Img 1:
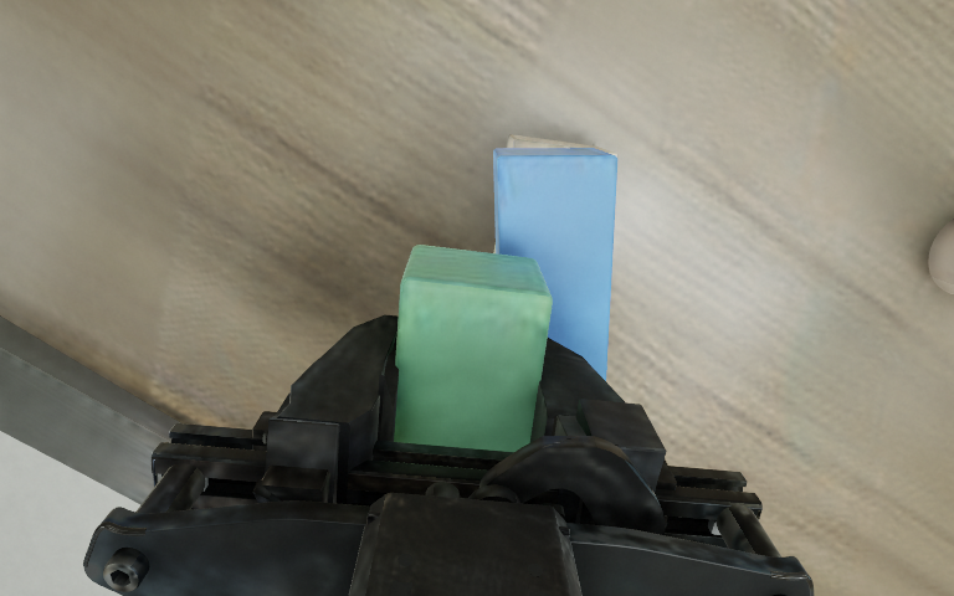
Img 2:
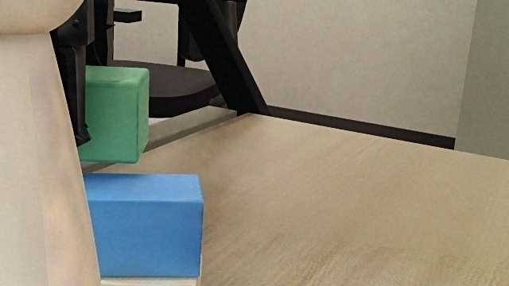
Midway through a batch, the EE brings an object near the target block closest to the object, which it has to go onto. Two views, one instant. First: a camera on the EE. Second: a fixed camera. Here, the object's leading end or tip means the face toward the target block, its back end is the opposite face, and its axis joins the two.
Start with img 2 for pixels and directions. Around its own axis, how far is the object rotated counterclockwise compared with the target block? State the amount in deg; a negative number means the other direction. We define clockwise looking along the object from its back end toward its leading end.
-8

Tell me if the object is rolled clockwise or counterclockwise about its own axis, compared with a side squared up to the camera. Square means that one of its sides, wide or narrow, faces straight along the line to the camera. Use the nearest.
clockwise

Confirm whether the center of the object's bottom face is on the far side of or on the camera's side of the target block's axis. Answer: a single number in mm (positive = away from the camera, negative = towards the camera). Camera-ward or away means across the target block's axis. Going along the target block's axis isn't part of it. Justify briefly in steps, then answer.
Img 2: leading end at (66,149), target block at (118,185)
Img 1: leading end at (463,364), target block at (557,276)
Let g be the gap along the axis, d the offset away from img 2's camera, and s the offset to the right in img 2
s ≈ -18.6 mm
In img 2 it looks 13.3 mm out along the axis: 0.94 g + 0.34 d + 0.01 s = 13.3
In img 1 it looks -29.8 mm across the axis (right is positive): -0.92 d + 0.38 s = -29.8
Solving: g = 5.4 mm, d = 24.7 mm
So: +24.7
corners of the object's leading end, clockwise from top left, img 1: (412,242), (538,255), (508,472), (395,462)
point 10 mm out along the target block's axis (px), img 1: (562,287)
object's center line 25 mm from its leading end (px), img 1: (463,411)
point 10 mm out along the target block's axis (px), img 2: (119,158)
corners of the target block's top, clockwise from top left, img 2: (36,171), (198,173), (206,200), (25,199)
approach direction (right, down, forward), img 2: [-0.07, 0.96, 0.27]
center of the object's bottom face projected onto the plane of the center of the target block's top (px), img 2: (66,163)
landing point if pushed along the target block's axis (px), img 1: (463,355)
